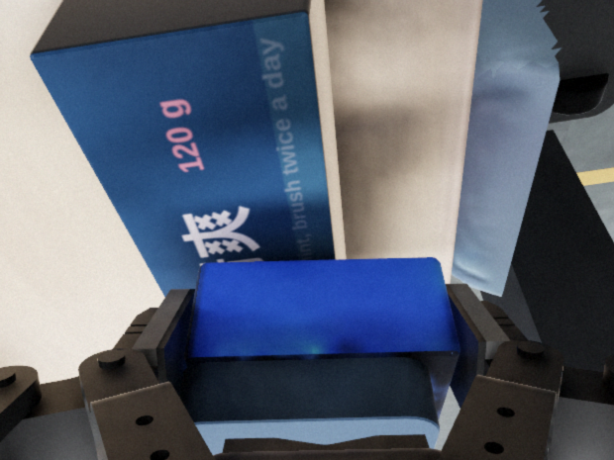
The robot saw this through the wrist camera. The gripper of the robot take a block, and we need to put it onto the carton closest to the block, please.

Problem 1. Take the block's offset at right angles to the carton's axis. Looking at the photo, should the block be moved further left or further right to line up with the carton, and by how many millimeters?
Further left, 19.6 mm
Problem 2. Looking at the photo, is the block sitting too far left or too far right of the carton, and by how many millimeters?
Too far right, 19.6 mm
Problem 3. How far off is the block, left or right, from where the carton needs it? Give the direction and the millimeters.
19.6 mm right
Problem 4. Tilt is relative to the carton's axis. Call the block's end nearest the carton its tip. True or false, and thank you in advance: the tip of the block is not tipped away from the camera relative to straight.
False
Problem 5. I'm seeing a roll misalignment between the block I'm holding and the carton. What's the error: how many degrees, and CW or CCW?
5° CW
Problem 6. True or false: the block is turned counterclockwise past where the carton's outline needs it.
False
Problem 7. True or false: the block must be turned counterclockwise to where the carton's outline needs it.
True
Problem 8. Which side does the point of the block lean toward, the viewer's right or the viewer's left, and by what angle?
The viewer's right, 4°
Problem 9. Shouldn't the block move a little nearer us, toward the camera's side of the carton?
Yes
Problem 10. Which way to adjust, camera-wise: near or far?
Near.
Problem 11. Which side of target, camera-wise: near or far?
Far.
